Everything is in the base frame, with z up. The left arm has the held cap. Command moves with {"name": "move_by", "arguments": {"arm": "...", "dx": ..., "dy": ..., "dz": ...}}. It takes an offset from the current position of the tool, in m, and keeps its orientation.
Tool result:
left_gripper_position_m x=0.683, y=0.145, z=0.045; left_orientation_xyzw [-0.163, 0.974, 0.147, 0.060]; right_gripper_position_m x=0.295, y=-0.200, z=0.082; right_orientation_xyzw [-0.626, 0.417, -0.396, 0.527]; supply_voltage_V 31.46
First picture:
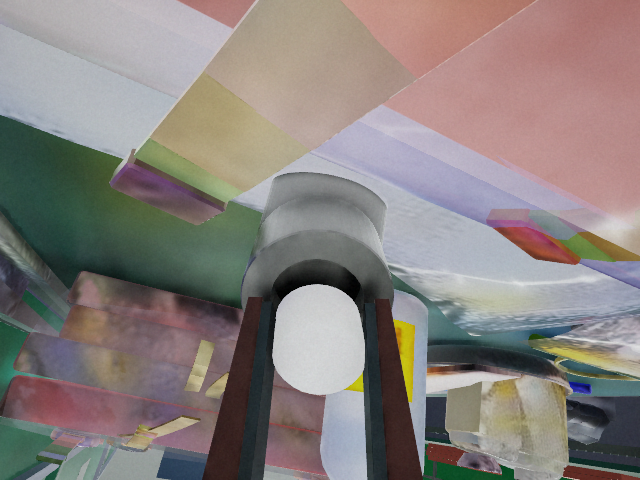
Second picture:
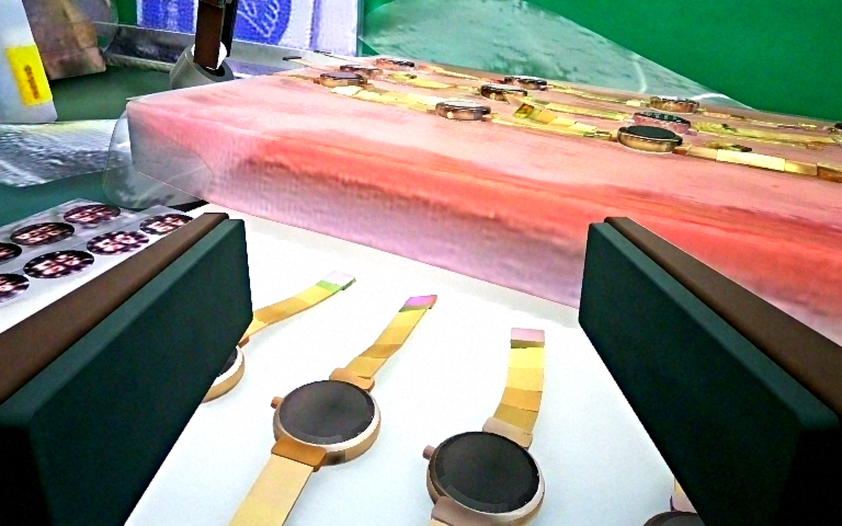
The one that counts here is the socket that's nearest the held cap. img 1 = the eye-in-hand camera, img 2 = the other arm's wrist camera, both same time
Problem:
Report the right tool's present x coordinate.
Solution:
0.295
